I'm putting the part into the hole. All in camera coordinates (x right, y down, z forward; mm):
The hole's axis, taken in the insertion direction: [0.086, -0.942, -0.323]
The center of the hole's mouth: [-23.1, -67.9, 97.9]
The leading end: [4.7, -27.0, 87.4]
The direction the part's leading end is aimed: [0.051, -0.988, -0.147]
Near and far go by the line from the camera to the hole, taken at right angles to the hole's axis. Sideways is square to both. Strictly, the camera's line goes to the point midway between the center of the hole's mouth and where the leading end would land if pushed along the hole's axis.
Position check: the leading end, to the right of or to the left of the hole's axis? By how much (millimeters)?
right, 28 mm
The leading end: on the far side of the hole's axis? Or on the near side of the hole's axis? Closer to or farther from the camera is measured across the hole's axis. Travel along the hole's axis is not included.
near side
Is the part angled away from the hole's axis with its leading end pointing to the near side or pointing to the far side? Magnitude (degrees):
far side, 11°
